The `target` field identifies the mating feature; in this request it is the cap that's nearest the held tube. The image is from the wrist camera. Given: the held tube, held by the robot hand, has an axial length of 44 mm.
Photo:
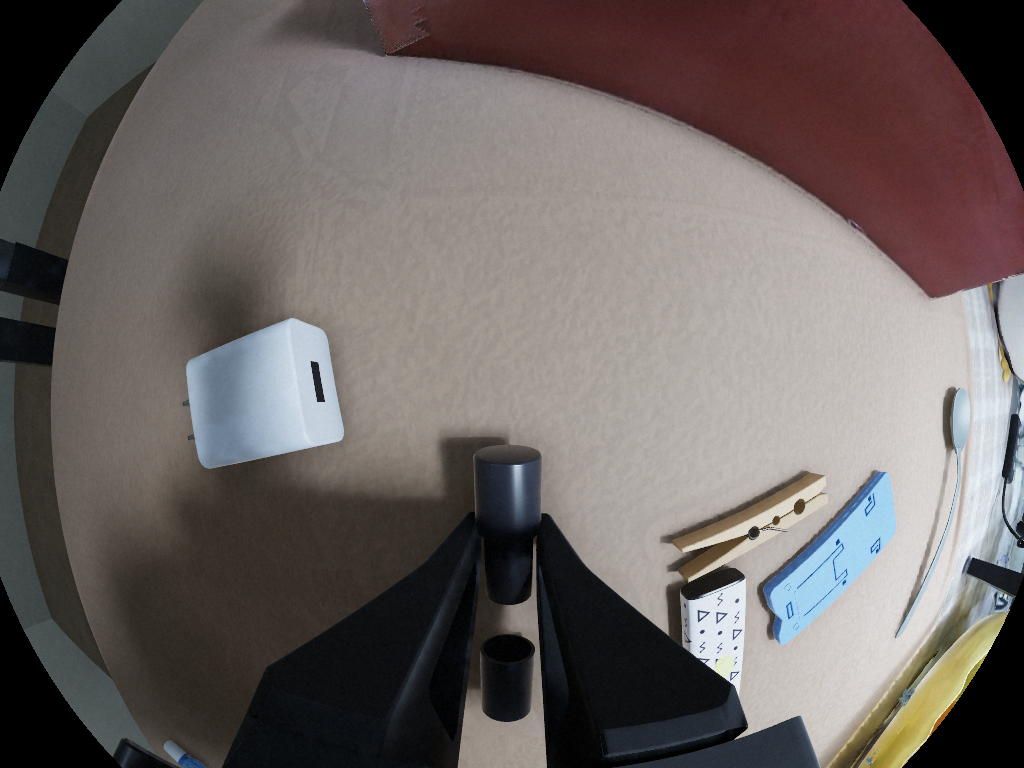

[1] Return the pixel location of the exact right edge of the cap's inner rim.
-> (531, 648)
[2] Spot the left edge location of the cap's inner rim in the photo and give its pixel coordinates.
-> (483, 647)
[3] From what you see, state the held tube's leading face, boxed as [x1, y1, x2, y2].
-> [485, 578, 532, 605]
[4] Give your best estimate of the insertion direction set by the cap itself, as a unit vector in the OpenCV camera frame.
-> [-0.02, 1.00, -0.05]
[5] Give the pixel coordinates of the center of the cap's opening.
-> (507, 648)
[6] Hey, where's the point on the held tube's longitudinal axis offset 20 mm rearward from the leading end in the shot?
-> (508, 534)
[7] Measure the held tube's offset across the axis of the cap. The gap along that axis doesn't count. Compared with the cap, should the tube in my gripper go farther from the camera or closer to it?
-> It should go farther from the camera.
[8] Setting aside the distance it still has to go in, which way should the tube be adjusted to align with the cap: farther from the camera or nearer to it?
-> Farther
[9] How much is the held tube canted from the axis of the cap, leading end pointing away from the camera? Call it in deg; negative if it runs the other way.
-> 9
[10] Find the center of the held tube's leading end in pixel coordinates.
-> (508, 591)
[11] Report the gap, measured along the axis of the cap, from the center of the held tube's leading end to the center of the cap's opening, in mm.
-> 23
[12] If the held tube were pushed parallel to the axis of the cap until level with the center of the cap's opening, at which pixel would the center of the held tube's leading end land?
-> (507, 651)
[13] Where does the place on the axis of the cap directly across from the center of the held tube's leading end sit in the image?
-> (509, 588)
